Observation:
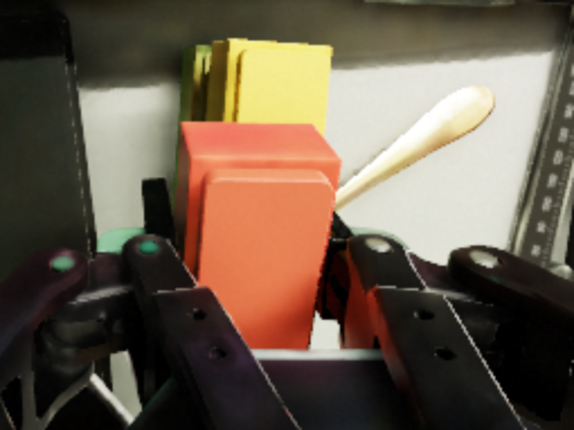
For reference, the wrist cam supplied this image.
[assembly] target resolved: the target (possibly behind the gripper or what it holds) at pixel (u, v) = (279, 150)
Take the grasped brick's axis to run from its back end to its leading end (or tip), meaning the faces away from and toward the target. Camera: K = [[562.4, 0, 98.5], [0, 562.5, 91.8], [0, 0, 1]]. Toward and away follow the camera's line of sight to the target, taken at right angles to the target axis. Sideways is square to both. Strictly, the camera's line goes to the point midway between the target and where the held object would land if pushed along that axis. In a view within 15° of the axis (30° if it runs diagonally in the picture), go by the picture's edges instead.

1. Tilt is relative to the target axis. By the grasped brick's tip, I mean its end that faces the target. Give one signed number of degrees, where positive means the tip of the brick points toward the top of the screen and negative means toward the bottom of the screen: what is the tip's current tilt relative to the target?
19.1
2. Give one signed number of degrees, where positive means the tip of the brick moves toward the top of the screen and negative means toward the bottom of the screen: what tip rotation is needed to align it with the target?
-19.1
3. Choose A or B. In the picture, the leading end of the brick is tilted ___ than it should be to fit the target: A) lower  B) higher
B
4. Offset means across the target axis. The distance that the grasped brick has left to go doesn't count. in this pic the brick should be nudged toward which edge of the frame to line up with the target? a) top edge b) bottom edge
a
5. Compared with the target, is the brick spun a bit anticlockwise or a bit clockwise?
anticlockwise
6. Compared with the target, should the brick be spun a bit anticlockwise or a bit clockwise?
clockwise
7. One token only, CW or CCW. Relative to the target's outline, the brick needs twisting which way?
CW
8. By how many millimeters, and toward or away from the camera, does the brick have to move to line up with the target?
6.7 mm away from the camera.
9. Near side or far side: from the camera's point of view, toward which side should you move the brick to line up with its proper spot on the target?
Far side
